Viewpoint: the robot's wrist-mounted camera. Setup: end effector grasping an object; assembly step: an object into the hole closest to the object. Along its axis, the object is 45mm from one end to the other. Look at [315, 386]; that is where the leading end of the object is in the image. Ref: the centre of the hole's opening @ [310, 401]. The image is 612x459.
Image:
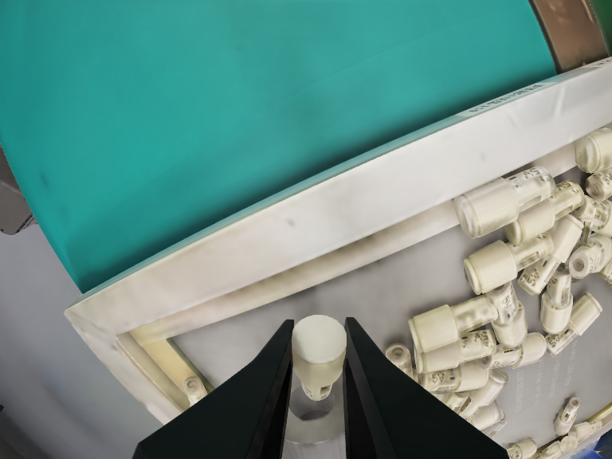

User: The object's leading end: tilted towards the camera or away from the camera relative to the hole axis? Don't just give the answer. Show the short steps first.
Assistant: If it were straight, the object would be seen about 41° from end-on
It's seen about 22° from end-on
Its rear end leans 41 - 22 = 19° towards the camera, so its leading end points away from the camera
Answer: Away
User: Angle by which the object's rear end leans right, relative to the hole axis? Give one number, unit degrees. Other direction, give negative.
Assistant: 5
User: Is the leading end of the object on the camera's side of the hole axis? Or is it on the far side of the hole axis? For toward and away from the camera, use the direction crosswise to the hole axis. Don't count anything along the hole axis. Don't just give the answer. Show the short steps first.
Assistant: Leading end at [315, 386], hole at [310, 401]
Gap along the axis ≈ 8.2 mm
Pushed straight in, it lands at [317, 397]
Its miss has a component of 2.4 px away from the camera
Scale that way ≈ 1.62 px/mm
Offset = 2.4 / 1.62 = 1.5 mm
Answer: Far side
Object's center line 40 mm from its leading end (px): [318, 343]
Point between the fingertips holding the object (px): [318, 331]
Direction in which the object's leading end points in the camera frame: [0.00, 0.77, 0.63]
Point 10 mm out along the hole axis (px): [307, 388]
